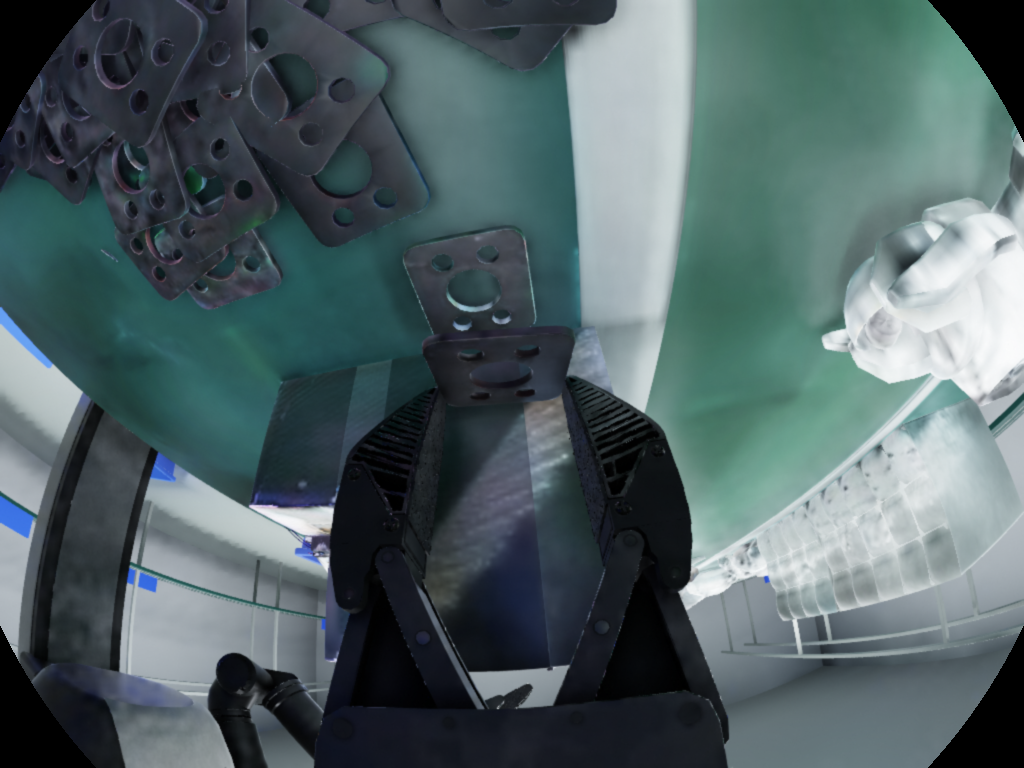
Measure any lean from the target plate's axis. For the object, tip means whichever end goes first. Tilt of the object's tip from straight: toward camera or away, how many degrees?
Toward, 13°

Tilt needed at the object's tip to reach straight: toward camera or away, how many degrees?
Away, 13°

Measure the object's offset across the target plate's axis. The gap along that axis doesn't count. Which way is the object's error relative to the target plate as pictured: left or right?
Right

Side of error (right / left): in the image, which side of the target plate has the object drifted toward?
Right

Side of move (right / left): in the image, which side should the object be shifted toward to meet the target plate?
Left

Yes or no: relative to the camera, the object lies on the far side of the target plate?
Yes

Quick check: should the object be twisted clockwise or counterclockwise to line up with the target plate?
counterclockwise
